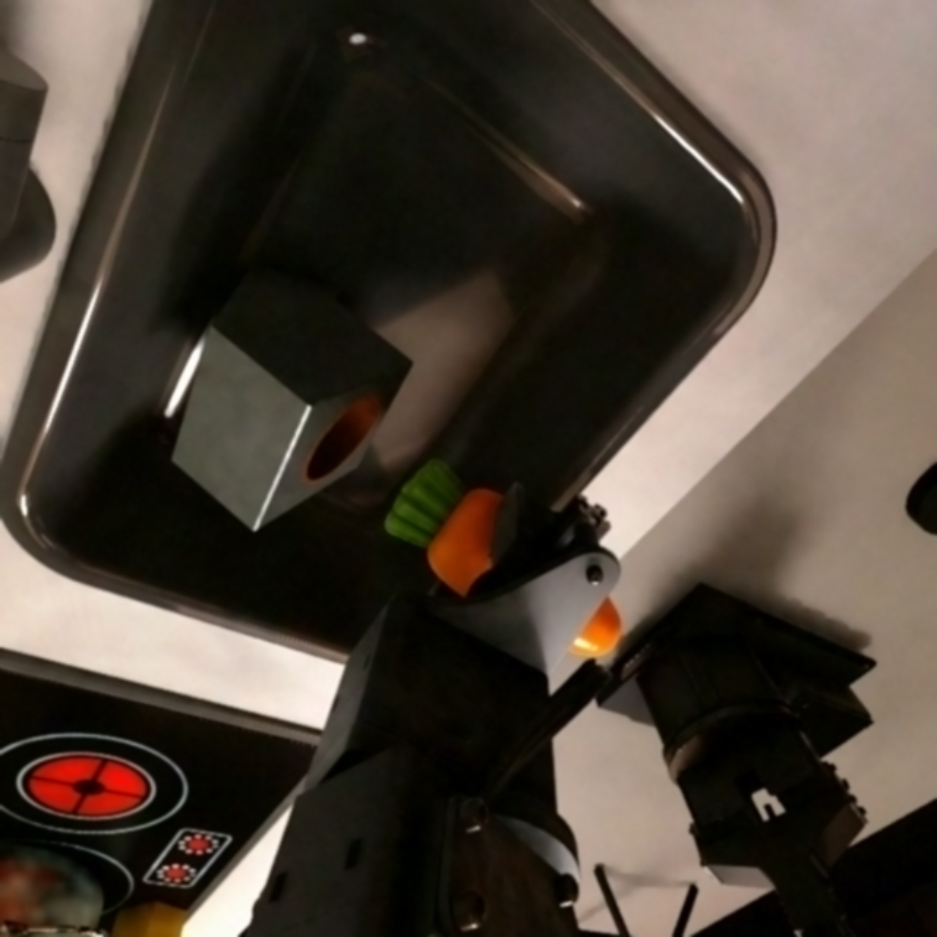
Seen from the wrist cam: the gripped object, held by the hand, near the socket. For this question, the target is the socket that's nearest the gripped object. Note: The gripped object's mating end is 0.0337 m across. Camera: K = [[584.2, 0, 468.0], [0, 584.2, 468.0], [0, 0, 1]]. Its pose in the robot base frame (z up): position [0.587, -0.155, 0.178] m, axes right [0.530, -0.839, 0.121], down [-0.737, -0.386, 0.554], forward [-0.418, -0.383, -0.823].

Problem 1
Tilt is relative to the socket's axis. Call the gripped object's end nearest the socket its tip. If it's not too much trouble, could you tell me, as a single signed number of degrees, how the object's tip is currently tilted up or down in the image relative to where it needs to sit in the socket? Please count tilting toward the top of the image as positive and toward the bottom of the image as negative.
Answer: -3°

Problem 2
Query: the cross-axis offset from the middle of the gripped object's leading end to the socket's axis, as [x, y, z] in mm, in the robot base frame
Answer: [2.1, 2.3, 3.6]

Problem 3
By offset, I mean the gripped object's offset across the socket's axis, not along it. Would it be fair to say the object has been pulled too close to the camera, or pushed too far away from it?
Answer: pushed

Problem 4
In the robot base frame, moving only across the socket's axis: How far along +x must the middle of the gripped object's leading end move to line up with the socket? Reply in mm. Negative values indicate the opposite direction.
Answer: 2.1

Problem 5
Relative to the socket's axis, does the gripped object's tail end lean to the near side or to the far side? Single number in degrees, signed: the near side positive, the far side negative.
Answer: -4

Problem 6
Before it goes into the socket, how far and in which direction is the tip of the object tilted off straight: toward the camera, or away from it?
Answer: 4° toward the camera

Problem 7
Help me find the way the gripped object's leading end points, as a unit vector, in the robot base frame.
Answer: [-0.02, 0.89, -0.46]

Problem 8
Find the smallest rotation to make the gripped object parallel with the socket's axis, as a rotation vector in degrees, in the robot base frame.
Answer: [-5, 0, -1]

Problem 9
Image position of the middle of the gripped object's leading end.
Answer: (403, 486)

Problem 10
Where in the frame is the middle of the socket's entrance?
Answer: (344, 439)

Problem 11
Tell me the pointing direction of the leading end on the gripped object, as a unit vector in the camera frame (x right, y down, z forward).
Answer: [-0.81, -0.59, 0.05]

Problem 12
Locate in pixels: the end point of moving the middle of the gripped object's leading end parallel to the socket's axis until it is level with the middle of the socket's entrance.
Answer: (348, 441)

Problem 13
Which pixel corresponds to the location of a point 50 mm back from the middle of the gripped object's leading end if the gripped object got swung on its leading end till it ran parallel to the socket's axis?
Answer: (513, 577)
